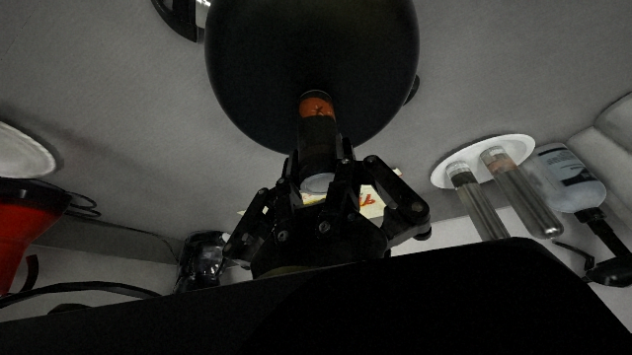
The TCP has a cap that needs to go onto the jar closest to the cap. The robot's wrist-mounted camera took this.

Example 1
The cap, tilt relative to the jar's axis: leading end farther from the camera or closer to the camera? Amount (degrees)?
5.3 deg closer

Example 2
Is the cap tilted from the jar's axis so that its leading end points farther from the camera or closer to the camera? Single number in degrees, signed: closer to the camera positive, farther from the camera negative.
+5.3

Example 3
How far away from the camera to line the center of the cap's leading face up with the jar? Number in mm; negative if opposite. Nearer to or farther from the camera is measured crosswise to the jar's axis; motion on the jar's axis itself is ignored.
-2.3

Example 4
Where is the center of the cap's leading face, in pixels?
x=321, y=172

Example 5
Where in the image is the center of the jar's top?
x=321, y=167

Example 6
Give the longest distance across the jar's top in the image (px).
45

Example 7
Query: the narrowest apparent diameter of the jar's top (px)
27

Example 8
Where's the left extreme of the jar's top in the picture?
x=298, y=170

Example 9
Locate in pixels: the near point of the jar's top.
x=319, y=152

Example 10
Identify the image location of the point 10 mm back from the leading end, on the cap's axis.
x=323, y=182

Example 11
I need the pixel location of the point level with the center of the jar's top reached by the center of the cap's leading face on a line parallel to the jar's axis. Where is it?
x=321, y=169

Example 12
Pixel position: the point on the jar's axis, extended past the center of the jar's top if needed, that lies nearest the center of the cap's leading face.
x=321, y=171
